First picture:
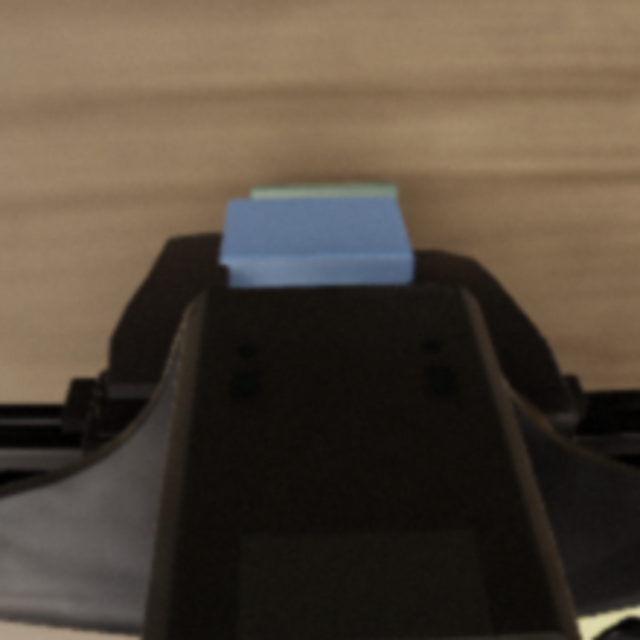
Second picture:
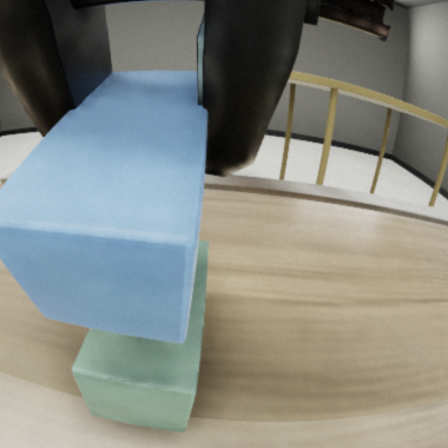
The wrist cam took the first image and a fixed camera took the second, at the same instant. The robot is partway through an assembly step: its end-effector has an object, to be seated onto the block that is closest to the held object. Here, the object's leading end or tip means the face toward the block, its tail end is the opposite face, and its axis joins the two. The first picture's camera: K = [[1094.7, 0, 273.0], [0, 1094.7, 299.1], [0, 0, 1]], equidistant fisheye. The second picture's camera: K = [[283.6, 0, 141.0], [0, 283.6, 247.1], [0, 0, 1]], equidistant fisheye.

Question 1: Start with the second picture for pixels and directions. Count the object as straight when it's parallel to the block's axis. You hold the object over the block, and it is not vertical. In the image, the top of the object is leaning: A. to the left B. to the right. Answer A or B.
A

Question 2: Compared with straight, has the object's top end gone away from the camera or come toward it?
Toward

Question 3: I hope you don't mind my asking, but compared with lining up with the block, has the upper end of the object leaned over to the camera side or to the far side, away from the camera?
Camera side

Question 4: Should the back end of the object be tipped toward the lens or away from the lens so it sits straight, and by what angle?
Away from the lens, 17°

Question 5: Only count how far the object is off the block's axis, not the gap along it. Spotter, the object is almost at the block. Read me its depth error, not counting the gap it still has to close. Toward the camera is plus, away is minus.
-1 mm

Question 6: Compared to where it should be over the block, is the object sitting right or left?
left

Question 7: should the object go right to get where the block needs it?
yes
